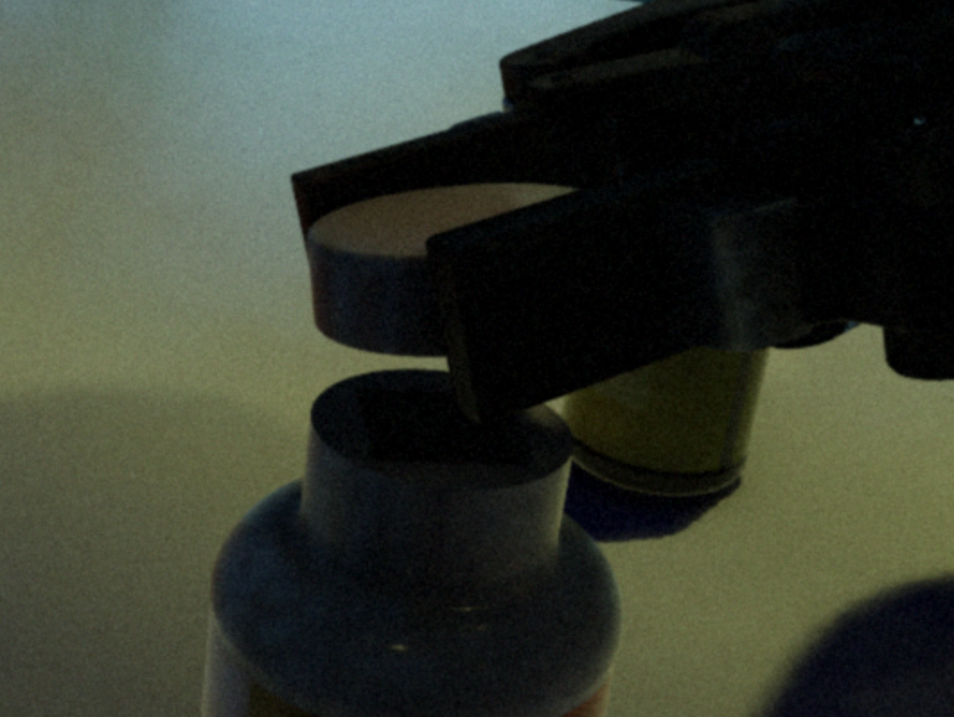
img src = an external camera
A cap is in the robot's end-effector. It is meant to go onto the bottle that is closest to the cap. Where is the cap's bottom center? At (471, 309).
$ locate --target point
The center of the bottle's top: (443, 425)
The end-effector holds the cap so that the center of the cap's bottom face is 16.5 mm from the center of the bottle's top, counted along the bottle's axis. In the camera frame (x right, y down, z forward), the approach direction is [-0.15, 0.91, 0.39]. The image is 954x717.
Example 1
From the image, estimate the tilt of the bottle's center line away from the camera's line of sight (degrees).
64 deg
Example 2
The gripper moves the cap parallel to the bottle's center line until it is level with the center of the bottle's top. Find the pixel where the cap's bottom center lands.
(455, 425)
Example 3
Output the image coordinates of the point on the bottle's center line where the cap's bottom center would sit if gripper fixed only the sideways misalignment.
(459, 309)
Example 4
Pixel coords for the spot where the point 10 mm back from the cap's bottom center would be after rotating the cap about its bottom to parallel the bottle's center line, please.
(482, 236)
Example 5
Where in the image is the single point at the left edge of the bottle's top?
(310, 406)
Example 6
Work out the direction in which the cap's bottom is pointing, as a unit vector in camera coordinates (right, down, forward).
[0.06, 0.95, 0.30]
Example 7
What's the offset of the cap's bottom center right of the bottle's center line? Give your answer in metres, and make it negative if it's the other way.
0.0016
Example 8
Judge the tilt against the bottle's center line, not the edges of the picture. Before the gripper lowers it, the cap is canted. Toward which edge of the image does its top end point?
Left
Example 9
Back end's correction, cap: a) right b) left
a
